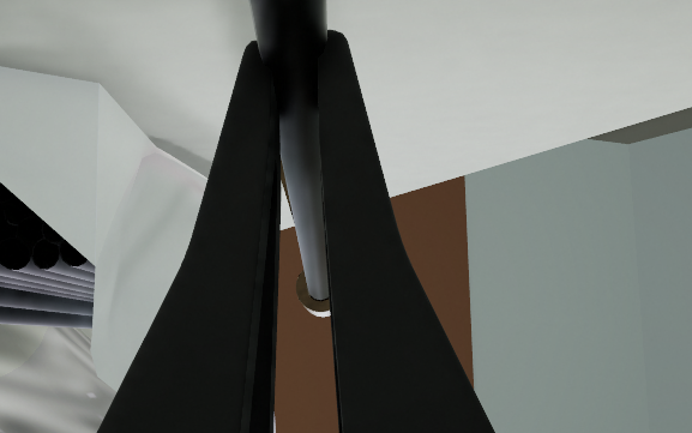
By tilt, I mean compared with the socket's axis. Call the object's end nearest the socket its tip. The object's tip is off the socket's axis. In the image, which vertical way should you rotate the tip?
Up
